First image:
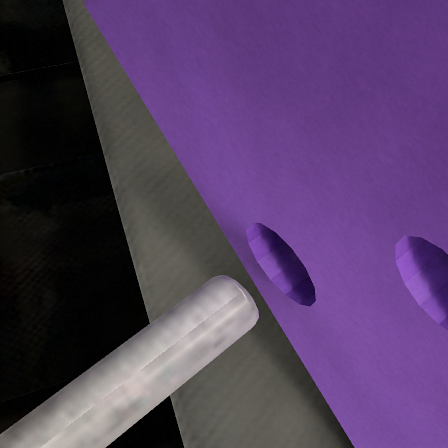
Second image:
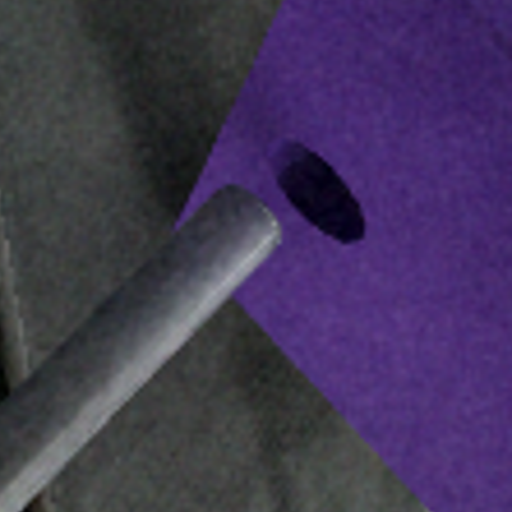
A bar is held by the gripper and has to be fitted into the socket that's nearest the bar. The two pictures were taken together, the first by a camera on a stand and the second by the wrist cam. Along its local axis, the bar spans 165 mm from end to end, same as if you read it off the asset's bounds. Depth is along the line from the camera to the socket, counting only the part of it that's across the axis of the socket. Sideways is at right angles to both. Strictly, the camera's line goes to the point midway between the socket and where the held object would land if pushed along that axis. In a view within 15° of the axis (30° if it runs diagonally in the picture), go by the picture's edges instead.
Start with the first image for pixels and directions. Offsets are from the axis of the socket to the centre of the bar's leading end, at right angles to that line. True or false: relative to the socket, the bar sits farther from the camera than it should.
True
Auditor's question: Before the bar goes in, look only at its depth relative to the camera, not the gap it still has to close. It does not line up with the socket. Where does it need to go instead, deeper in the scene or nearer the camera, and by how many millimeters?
Nearer the camera, 3.2 mm
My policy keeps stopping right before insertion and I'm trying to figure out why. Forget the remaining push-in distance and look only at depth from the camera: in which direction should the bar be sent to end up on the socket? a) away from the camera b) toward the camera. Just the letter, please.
b
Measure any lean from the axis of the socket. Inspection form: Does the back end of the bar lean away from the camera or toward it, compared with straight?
The back end leans 5° toward the camera.
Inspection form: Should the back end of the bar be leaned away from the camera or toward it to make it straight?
The back end should be leaned 5° away from the camera.
